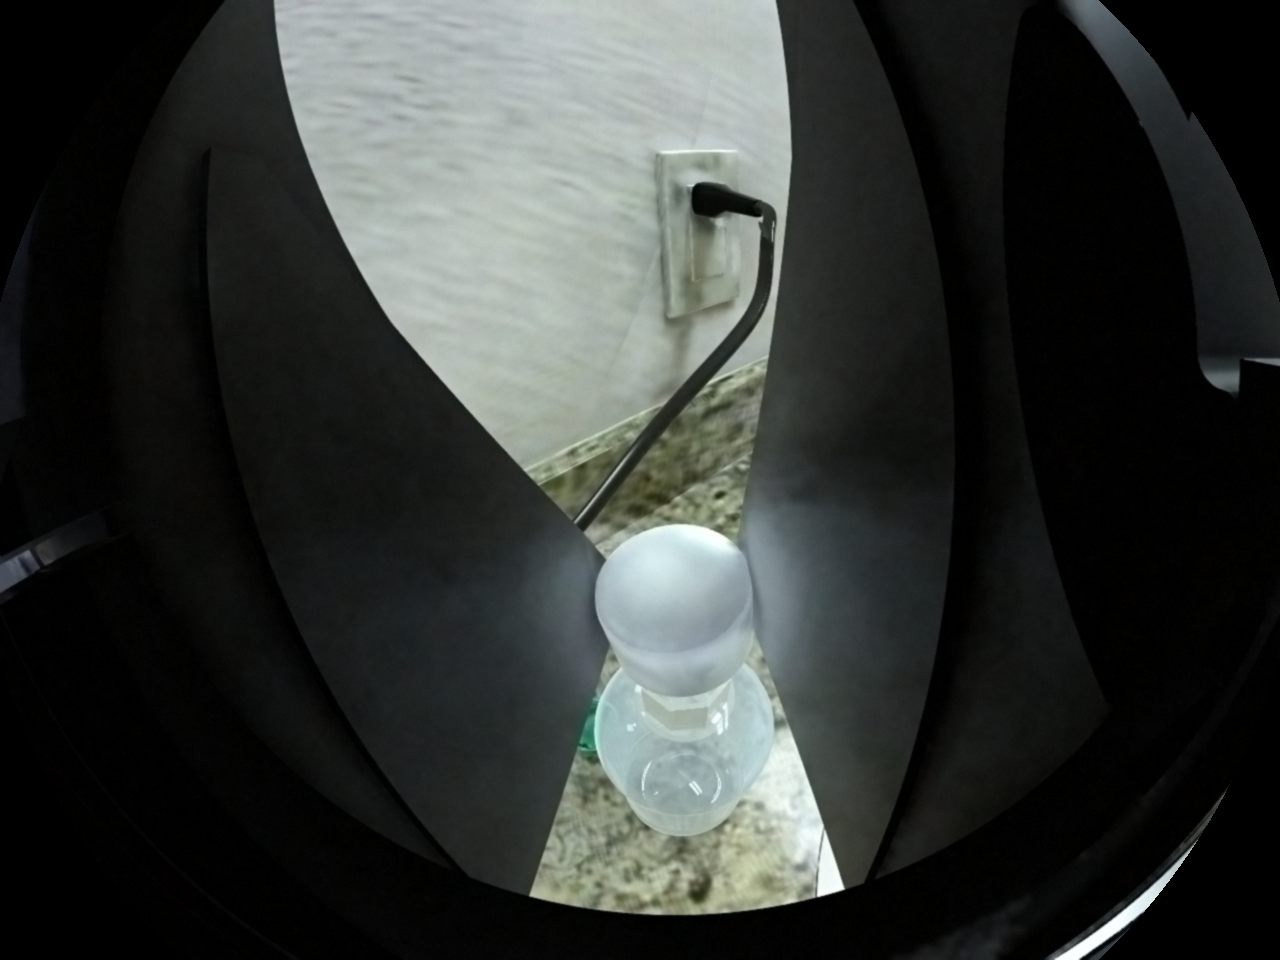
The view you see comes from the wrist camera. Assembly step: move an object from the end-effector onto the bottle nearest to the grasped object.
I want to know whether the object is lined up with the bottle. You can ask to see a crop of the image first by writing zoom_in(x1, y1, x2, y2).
zoom_in(580, 520, 810, 750)
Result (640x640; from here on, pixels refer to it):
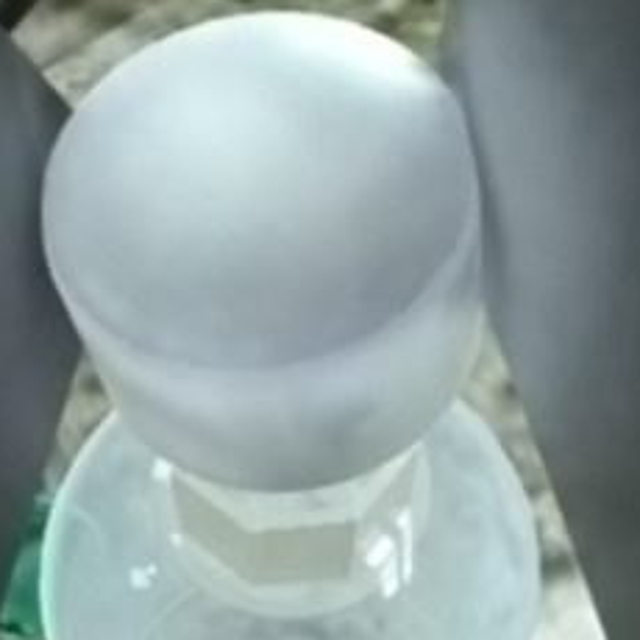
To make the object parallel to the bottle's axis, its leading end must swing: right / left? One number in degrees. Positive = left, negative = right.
6
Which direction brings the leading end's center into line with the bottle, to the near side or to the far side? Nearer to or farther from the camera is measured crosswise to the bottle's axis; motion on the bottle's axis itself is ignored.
far side
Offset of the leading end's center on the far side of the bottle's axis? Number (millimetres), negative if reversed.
-2
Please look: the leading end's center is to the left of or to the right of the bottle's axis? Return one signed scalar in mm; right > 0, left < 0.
0
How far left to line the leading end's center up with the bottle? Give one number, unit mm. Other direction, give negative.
0
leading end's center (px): (287, 314)
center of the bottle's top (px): (290, 412)
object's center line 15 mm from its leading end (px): (261, 204)
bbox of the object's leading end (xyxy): [97, 158, 482, 494]
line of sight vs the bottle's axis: 25 deg
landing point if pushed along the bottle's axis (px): (288, 428)
